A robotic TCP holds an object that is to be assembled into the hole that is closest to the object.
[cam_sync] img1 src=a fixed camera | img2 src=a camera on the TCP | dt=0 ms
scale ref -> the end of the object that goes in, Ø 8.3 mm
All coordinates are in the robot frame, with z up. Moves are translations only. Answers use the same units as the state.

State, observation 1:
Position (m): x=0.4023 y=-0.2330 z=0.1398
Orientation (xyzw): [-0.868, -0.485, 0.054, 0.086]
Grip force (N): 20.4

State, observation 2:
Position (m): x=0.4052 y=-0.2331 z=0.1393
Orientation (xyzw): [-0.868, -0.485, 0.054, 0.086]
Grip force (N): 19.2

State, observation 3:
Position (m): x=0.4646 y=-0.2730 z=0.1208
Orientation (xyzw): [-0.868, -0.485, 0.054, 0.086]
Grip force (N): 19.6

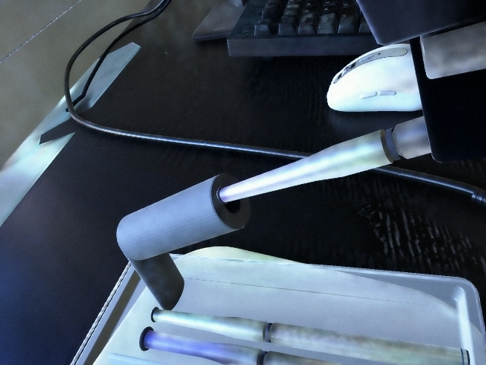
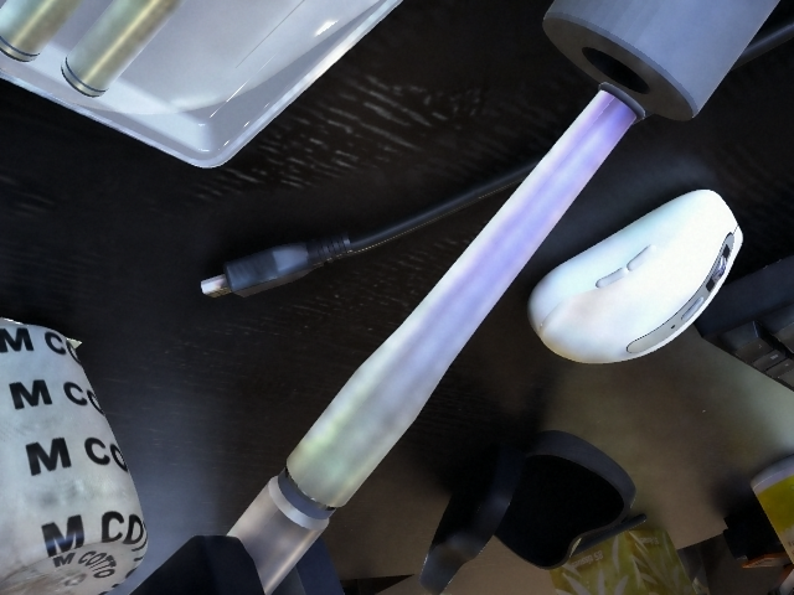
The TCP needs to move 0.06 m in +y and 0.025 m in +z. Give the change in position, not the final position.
x=0.0000 y=0.0600 z=0.0250
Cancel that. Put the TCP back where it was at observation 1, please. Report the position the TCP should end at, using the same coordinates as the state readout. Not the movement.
x=0.4023 y=-0.2330 z=0.1398
